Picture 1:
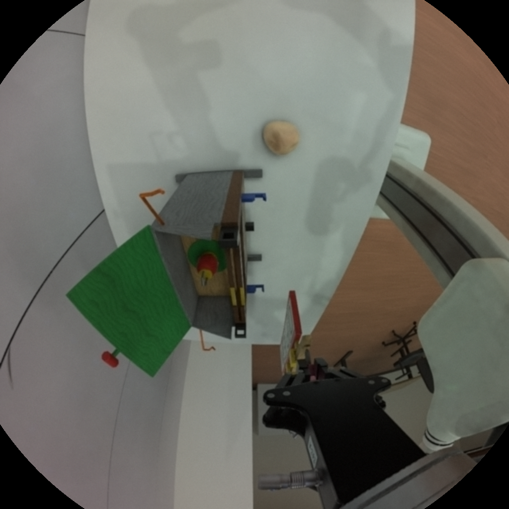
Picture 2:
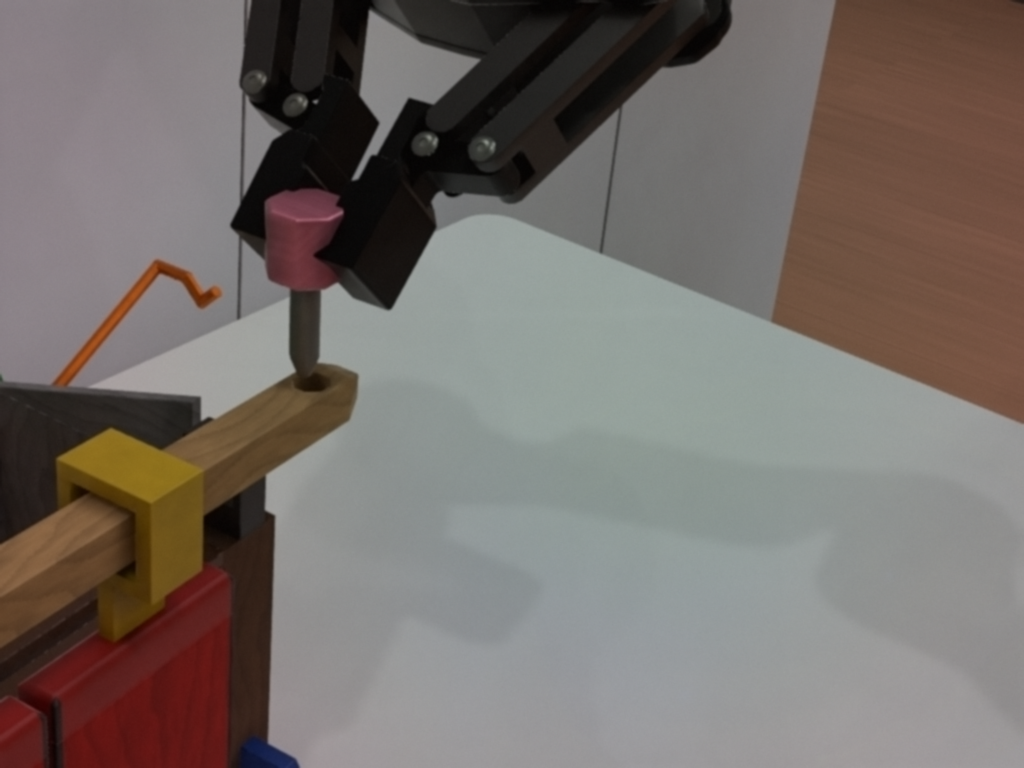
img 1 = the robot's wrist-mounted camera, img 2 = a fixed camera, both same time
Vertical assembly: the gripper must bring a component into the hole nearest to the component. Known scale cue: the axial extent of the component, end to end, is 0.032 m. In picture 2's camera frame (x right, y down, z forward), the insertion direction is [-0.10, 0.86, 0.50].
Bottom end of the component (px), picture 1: (306, 348)
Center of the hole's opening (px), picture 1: (306, 345)
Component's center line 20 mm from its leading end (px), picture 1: (309, 367)
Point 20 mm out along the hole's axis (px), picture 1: (309, 364)
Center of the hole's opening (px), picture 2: (310, 382)
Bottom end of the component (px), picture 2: (303, 375)
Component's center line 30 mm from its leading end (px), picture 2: (307, 214)
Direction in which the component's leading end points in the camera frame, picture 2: [-0.08, 0.87, 0.48]
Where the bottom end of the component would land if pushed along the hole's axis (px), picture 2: (303, 388)
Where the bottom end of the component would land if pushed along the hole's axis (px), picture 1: (306, 346)
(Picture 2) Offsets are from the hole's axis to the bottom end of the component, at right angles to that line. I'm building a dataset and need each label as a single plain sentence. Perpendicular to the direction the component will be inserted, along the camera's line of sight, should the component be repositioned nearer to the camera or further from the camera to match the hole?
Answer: It should be repositioned further from the camera.
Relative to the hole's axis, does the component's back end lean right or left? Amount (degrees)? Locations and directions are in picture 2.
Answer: Left, 1°
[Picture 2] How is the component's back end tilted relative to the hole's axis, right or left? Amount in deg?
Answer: Left, 1°
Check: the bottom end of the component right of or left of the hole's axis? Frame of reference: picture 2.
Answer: Left
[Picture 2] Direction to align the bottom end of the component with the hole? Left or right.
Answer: Right
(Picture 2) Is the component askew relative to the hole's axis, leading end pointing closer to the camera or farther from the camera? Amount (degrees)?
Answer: Closer, 1°
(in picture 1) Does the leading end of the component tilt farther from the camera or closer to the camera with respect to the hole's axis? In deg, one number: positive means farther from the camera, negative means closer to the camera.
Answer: 1
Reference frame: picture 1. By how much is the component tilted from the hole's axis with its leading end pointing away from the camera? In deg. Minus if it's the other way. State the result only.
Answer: 1
